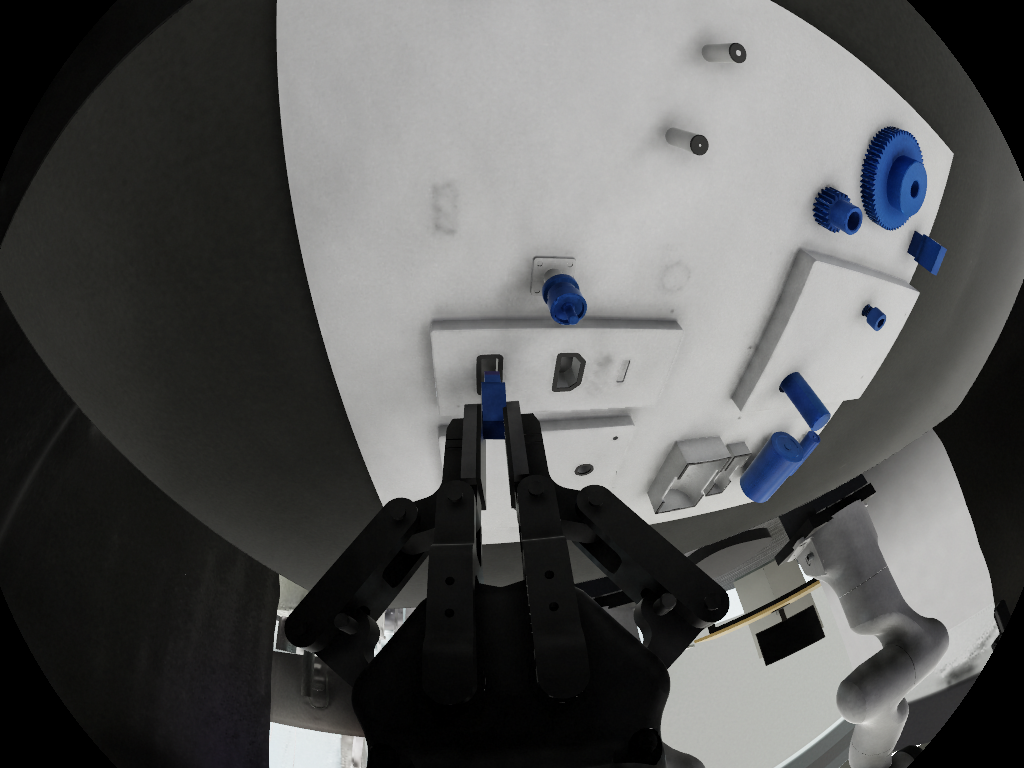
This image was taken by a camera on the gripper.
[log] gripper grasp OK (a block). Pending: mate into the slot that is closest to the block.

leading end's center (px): (491, 388)
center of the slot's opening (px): (489, 375)
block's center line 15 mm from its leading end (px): (492, 410)
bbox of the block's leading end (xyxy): [483, 371, 499, 404]
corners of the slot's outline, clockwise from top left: (481, 358), (498, 358), (497, 391), (481, 391)
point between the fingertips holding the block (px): (493, 430)
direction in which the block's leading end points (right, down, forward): [-0.09, -0.59, 0.80]
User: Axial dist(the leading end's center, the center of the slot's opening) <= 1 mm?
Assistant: no
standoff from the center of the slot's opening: 8.4 mm
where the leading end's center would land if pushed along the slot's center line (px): (489, 375)
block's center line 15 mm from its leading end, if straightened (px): (493, 412)
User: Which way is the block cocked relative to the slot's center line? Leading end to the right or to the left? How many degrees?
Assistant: 1 degree right
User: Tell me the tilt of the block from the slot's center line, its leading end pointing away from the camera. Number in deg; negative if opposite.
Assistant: +6
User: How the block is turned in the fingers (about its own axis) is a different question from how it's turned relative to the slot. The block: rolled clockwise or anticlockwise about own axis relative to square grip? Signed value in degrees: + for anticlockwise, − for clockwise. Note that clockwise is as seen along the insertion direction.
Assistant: -6
